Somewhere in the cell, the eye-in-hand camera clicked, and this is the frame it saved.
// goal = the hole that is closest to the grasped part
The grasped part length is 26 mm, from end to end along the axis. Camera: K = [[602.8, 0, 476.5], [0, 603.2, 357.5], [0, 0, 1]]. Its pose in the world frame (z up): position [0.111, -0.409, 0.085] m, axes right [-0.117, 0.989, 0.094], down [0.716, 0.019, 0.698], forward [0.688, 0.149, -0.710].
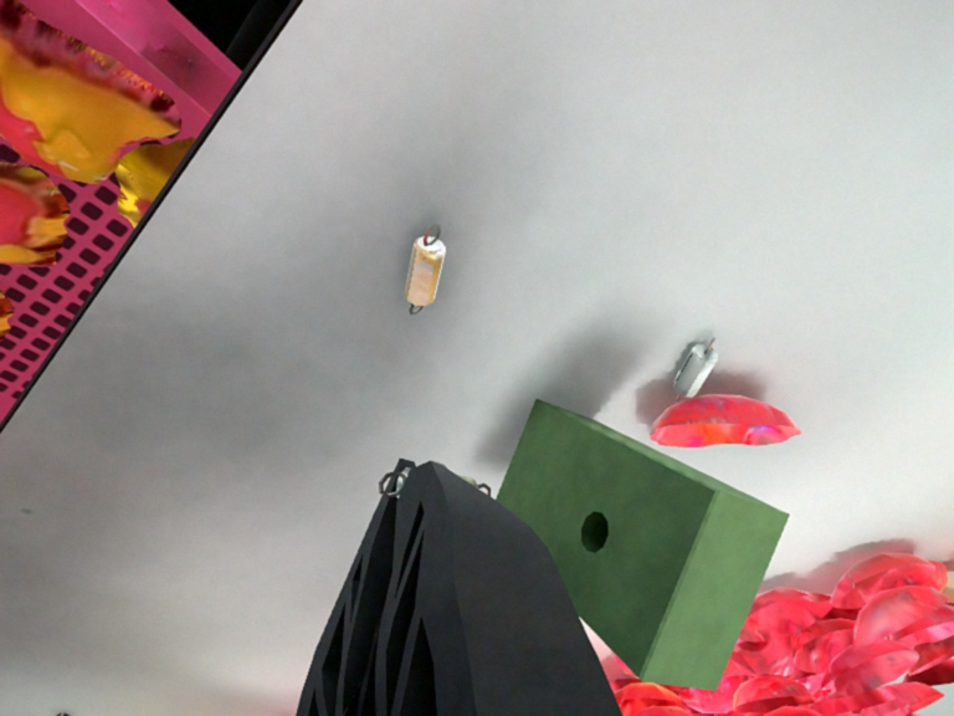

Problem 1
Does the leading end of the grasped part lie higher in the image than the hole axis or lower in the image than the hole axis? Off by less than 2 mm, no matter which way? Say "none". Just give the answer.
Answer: none
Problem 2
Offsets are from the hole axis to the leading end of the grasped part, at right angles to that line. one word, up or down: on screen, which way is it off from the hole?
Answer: up
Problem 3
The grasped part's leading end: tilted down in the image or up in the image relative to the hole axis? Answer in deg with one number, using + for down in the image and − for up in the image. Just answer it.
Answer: -6
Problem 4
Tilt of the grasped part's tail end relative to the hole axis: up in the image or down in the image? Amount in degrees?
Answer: Down, 6 deg
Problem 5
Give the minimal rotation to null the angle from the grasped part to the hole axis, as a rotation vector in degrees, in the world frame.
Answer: [7, -3, 0]
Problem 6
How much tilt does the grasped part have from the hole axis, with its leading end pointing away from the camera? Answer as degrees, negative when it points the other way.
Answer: 5
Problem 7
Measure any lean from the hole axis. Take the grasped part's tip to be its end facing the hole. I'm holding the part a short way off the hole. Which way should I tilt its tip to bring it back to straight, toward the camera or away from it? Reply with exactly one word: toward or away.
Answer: toward
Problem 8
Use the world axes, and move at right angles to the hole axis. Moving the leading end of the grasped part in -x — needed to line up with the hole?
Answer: No
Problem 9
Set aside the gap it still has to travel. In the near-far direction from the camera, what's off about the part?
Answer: It's too near the camera.
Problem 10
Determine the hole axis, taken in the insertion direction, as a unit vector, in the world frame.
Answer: [0.43, 0.90, 0.00]
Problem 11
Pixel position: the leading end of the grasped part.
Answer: [490, 497]
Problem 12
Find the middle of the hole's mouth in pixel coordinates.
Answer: [594, 531]
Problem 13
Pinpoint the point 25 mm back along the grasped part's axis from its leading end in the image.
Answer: [385, 483]
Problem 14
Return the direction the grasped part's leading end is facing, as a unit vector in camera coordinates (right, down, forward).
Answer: [0.82, 0.23, 0.53]
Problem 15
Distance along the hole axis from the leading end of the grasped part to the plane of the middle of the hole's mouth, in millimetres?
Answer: 30.6 mm
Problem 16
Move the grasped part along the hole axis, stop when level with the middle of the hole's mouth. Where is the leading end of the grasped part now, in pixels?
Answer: [598, 526]
